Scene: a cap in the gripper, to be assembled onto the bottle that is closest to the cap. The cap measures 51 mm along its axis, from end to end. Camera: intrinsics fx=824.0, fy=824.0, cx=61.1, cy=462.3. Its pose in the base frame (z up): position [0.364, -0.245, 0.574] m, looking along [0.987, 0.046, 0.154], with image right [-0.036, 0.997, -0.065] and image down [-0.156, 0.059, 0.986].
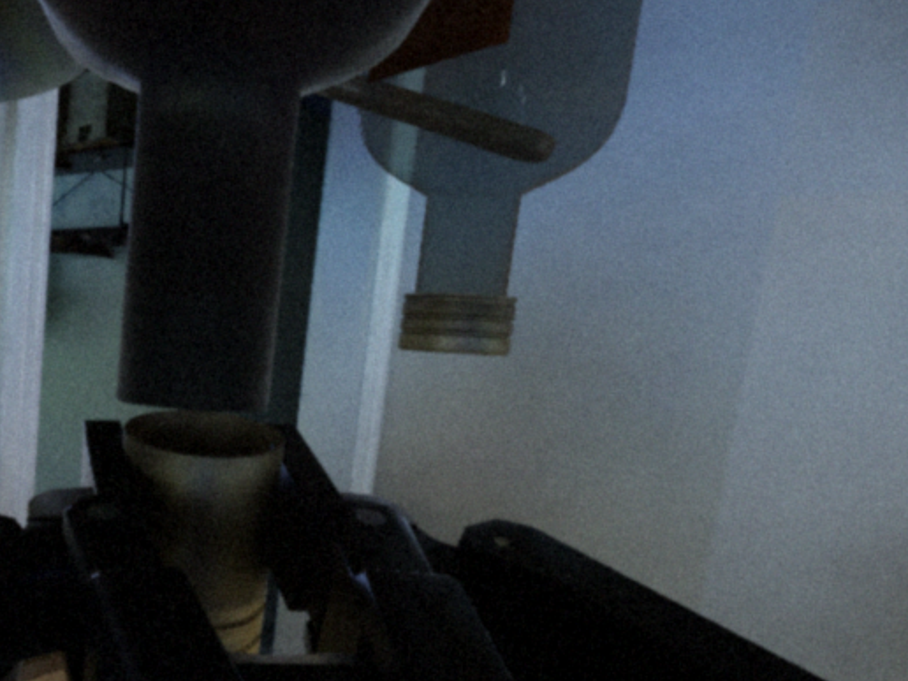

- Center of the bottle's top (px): (190, 404)
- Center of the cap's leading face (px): (203, 431)
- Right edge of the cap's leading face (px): (284, 438)
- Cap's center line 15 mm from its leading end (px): (195, 504)
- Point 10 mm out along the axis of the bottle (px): (186, 455)
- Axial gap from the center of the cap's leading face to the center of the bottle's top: 4.7 mm
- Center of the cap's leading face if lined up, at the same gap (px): (188, 428)
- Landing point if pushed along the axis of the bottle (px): (205, 406)
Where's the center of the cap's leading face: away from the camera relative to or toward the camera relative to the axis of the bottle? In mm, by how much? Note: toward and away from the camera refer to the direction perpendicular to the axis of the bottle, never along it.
Hard to tell from this view: somewhere between 7.0 mm toward and 12.0 mm away. I'd look again from closer, or from another side.
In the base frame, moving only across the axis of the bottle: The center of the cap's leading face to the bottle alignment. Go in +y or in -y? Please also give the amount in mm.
2.1 mm -y
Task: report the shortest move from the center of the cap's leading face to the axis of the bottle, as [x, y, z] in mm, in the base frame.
[3.5, -2.1, 0.0]
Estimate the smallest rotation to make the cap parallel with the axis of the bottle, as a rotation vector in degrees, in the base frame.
[2, -11, 0]
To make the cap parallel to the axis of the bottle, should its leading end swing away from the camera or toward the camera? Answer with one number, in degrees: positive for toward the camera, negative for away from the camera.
-11
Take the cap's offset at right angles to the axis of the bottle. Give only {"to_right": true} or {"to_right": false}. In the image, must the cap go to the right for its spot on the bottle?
{"to_right": false}
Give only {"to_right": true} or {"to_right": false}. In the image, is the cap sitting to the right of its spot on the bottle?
{"to_right": true}
